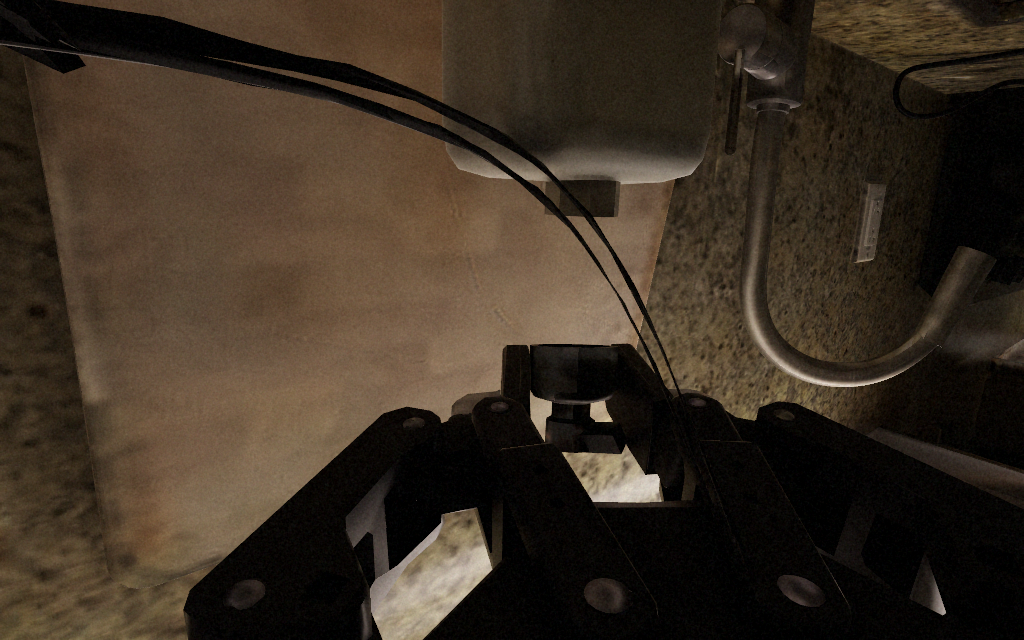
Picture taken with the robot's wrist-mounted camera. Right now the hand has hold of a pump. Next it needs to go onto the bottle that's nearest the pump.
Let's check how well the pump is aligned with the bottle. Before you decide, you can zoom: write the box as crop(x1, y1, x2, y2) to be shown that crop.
crop(380, 120, 790, 530)
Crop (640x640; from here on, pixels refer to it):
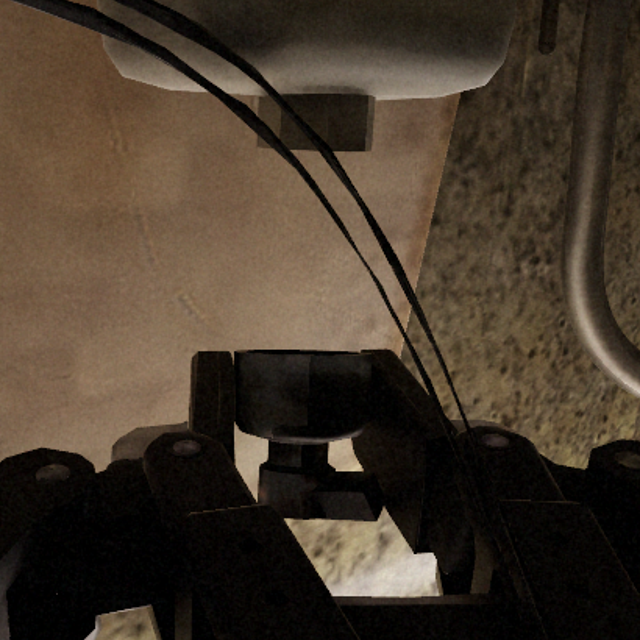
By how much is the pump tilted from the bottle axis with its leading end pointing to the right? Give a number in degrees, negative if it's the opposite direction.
-1
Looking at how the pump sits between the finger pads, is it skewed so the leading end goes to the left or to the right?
Right
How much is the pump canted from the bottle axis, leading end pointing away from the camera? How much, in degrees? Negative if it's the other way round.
11
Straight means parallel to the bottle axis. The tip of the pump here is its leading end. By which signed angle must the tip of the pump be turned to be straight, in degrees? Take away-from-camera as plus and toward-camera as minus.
-11°
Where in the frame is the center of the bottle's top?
(314, 148)
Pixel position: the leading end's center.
(302, 349)
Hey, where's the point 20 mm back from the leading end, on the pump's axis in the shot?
(297, 456)
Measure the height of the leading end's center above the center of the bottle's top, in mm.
37
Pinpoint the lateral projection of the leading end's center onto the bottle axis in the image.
(302, 356)
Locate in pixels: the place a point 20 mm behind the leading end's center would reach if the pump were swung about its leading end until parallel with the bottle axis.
(296, 450)
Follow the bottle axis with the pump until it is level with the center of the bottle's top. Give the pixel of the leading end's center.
(314, 148)
